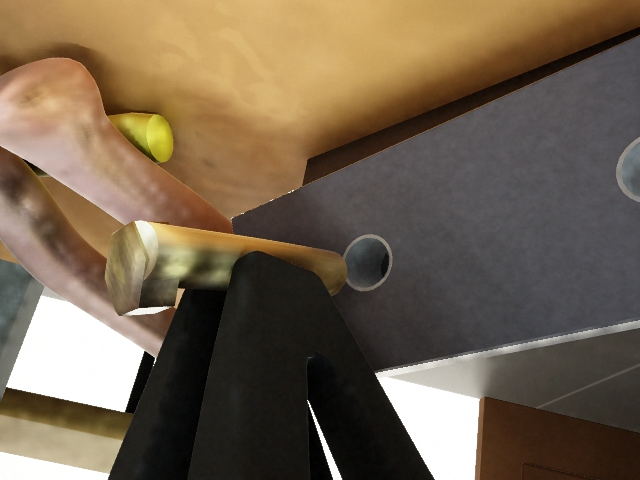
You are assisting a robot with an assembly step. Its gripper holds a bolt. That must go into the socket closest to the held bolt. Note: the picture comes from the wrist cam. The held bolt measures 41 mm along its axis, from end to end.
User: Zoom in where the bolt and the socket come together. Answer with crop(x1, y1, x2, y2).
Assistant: crop(160, 150, 470, 460)
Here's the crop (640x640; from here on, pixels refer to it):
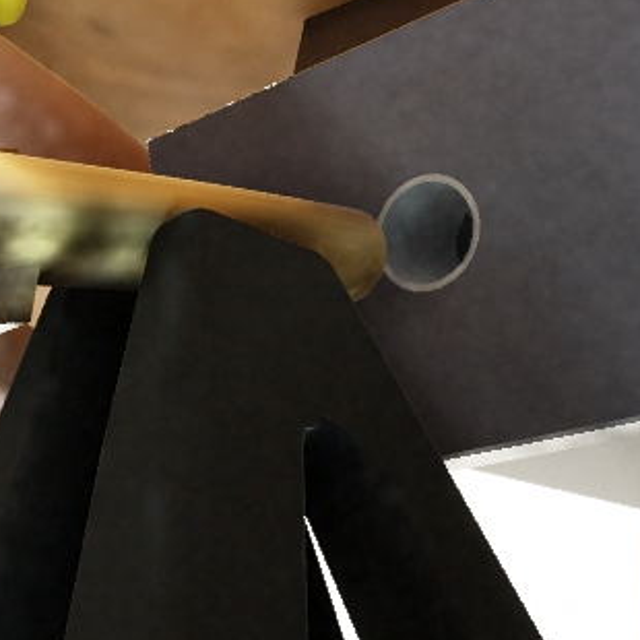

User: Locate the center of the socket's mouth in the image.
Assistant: (425, 232)

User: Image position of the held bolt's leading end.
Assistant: (350, 257)

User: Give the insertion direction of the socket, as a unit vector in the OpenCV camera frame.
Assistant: [0.66, 0.09, 0.74]

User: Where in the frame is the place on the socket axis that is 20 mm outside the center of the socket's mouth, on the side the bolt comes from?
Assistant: (260, 216)

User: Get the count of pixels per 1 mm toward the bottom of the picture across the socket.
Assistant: 11.8

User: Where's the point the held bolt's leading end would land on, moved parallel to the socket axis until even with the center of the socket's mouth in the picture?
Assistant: (421, 262)

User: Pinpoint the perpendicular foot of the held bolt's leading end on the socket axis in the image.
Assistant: (354, 225)

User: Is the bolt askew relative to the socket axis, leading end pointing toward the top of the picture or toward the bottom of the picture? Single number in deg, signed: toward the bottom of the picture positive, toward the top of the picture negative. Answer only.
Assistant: 1

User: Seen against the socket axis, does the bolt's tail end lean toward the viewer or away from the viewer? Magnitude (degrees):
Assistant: 4 deg toward
